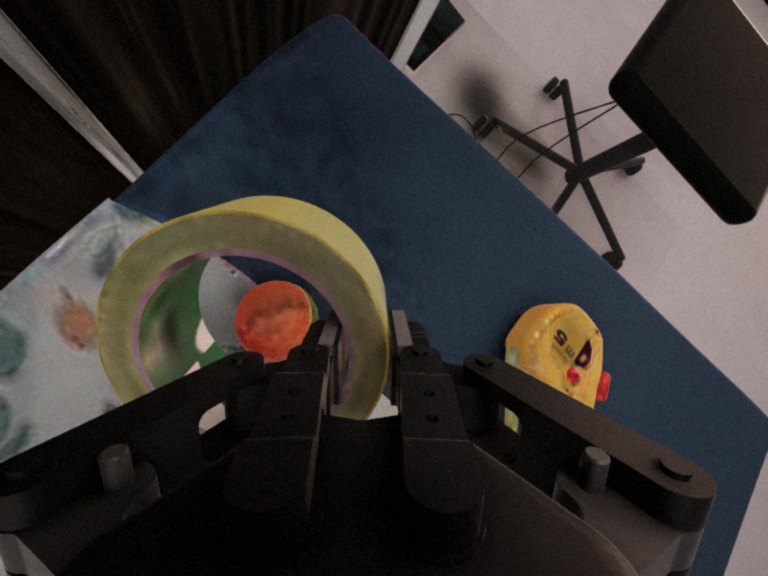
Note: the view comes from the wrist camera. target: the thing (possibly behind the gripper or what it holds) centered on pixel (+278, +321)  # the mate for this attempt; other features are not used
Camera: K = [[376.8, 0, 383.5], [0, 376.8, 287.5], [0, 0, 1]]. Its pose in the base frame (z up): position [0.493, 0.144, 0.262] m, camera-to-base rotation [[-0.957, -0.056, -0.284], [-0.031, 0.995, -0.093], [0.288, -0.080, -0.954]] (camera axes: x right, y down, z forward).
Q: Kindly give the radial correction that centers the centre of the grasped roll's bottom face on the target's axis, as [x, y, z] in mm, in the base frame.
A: [-1.1, 7.0, 0.0]
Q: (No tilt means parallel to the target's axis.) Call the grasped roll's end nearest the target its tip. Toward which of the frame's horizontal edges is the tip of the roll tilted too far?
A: Toward the top edge
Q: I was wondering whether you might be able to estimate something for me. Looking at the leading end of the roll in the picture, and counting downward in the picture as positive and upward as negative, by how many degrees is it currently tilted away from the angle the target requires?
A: -24°
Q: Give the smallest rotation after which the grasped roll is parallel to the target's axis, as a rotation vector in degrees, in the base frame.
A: [25, -14, 0]
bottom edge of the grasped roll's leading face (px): (286, 398)
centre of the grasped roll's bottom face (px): (277, 306)
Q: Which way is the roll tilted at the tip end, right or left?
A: Right
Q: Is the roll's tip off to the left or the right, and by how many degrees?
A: The right, 14°
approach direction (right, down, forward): [-0.29, 0.08, 0.95]
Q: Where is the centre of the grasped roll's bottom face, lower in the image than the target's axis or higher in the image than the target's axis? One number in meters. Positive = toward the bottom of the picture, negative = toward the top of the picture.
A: -0.0070
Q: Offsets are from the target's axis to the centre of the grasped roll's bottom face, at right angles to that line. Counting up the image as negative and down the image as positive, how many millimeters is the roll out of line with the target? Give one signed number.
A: -7.0 mm
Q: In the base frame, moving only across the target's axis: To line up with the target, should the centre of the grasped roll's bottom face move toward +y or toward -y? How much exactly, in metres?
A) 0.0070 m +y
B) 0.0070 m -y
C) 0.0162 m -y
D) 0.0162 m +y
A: A
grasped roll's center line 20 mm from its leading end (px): (266, 324)
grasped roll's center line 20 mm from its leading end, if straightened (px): (278, 305)
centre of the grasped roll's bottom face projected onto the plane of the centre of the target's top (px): (276, 308)
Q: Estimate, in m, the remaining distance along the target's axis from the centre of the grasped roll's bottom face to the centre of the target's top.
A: Hard to tell from nearly end-on: probably 0.0220 to 0.0450 m. A look from the side would help.
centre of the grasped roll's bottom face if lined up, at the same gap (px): (279, 321)
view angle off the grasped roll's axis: 26°
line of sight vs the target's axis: 1°
